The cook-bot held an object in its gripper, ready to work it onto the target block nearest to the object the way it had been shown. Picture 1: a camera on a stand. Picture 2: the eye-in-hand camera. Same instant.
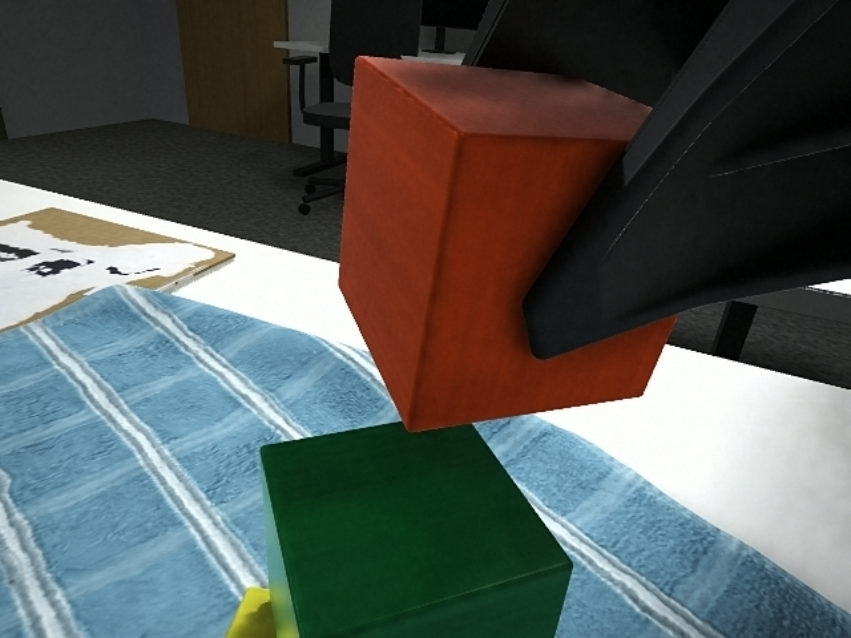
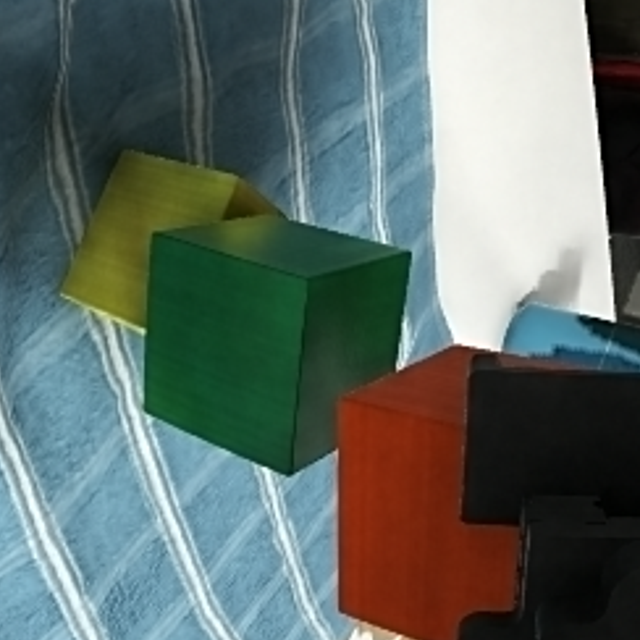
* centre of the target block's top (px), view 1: (402, 497)
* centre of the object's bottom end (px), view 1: (478, 338)
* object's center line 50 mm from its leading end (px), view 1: (534, 96)
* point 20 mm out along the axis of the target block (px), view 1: (408, 417)
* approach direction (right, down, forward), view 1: [-0.07, 0.89, 0.46]
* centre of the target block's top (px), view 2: (355, 358)
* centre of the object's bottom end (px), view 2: (398, 471)
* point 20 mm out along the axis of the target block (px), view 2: (424, 380)
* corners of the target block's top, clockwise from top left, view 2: (308, 278), (414, 249), (392, 419), (290, 480)
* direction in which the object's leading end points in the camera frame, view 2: [-0.90, -0.11, 0.42]
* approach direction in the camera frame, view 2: [-0.91, -0.21, 0.36]
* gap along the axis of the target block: 26.0 mm
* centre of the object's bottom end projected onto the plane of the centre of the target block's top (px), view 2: (303, 436)
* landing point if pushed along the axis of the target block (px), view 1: (465, 434)

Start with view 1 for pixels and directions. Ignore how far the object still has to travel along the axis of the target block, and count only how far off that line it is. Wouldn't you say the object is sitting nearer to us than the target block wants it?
No

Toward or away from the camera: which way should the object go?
Toward the camera

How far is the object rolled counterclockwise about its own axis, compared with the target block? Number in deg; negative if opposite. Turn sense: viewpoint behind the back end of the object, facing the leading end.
-0.1

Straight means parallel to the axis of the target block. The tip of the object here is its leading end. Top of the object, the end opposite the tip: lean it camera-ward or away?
Away

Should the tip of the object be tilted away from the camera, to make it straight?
No

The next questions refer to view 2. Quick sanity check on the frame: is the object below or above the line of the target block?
Below
